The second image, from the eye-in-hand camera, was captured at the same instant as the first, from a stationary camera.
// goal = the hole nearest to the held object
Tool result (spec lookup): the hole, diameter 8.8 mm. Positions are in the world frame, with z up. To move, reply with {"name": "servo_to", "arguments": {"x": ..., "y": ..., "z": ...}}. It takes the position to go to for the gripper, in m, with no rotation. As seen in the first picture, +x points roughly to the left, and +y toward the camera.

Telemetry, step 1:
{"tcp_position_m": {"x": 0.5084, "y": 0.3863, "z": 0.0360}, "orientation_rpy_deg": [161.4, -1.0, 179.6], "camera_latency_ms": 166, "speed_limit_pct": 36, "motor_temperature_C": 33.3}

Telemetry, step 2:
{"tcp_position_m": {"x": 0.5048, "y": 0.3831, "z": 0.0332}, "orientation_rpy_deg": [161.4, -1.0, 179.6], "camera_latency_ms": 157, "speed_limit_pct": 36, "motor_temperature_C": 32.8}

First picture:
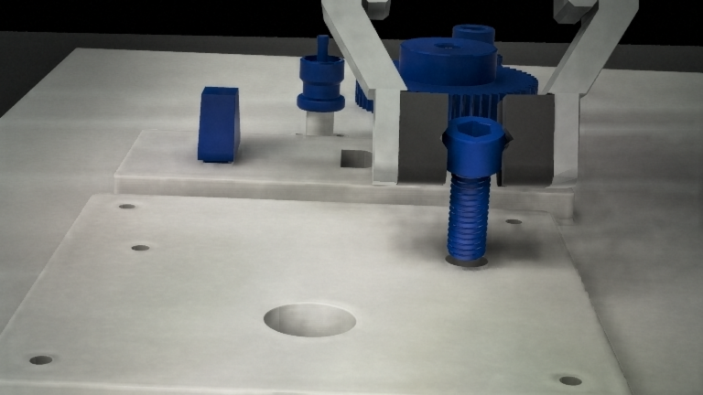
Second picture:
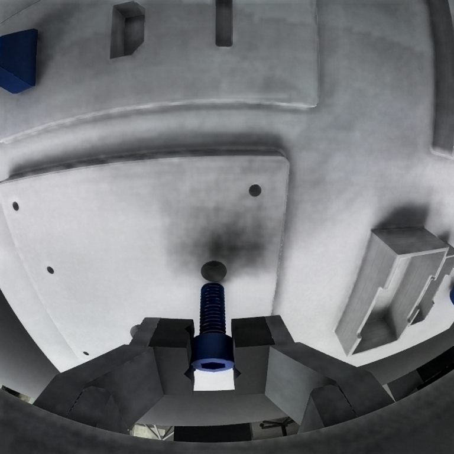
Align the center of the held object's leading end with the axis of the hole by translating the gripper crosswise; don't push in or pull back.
{"name": "servo_to", "arguments": {"x": 0.5041, "y": 0.3783, "z": 0.0332}}

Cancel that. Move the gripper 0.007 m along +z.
{"name": "servo_to", "arguments": {"x": 0.5048, "y": 0.3831, "z": 0.0402}}
